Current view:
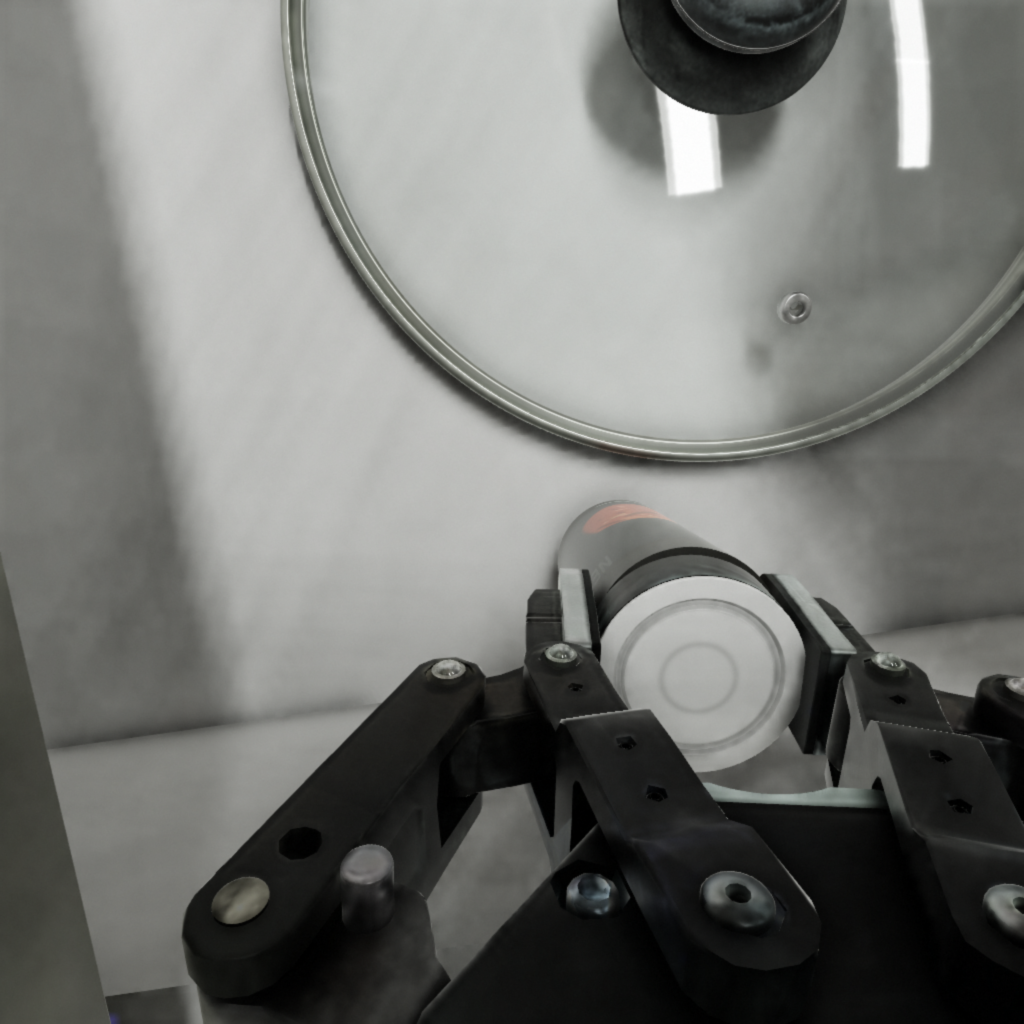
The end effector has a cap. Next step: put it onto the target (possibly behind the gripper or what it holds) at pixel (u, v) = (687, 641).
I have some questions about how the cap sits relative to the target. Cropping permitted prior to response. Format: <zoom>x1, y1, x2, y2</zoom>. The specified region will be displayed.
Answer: <zoom>460, 450, 830, 820</zoom>
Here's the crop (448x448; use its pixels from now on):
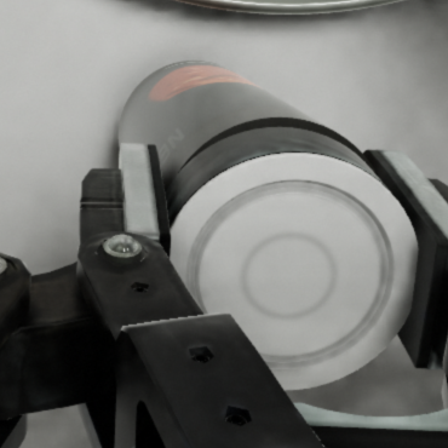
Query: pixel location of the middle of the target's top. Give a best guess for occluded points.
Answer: [275, 231]
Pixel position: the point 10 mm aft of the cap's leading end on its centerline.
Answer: [285, 268]
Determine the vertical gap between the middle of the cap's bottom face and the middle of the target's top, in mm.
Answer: 4 mm
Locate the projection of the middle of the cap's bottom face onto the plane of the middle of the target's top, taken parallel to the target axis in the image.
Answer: [265, 232]
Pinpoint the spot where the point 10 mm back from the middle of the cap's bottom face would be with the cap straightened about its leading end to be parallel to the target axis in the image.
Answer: [288, 260]
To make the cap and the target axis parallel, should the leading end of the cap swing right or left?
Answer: Left
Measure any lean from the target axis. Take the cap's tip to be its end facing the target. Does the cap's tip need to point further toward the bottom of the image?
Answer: Yes
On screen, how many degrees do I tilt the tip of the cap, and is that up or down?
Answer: 7°, down
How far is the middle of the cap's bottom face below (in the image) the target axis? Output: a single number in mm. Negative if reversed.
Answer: 0
